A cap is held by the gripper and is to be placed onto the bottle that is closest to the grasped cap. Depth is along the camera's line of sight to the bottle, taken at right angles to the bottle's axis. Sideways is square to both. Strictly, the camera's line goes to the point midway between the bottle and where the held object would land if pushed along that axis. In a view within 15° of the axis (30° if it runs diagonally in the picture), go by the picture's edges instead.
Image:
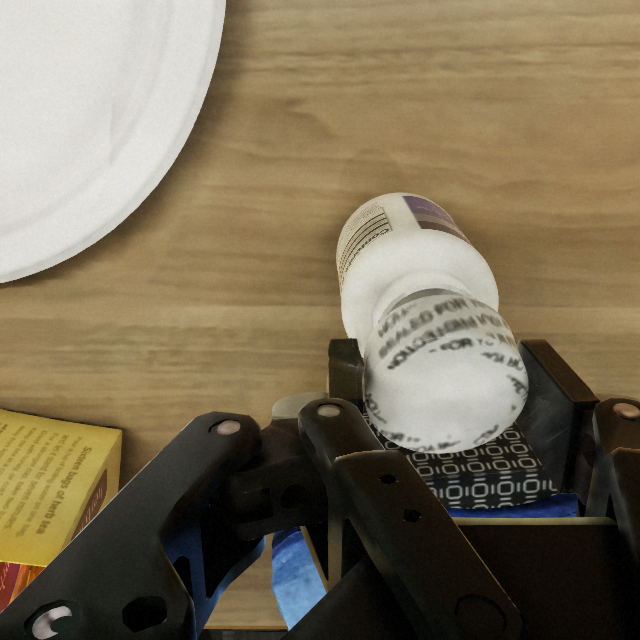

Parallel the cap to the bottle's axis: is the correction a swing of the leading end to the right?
no

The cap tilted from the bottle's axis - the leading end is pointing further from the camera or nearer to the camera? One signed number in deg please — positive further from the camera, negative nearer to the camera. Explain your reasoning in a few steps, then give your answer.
If it were straight, the cap would be seen about 27° from end-on
It's seen about 42° from end-on
Its tail end leans 42 - 27 = 15° further from the camera, so its leading end points nearer to the camera
Answer: -15

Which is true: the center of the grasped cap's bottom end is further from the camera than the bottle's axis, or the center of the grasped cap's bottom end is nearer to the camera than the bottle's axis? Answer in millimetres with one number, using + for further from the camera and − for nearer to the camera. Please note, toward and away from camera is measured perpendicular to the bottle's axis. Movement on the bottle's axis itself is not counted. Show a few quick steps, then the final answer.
Leading end at [437, 352], bottle at [432, 338]
Gap along the axis ≈ 8.0 mm
Pushed straight on, it lands at [432, 339]
Its miss has a component of 1.2 px further from the camera
Scale that way ≈ 3.42 px/mm
Offset = 1.2 / 3.42 = 0.4 mm
Answer: 0.4

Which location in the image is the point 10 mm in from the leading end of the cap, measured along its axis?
[444, 379]

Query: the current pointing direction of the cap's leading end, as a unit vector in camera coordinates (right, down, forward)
[-0.01, -0.62, 0.79]

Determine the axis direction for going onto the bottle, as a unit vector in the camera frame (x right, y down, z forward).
[0.00, -0.38, 0.93]
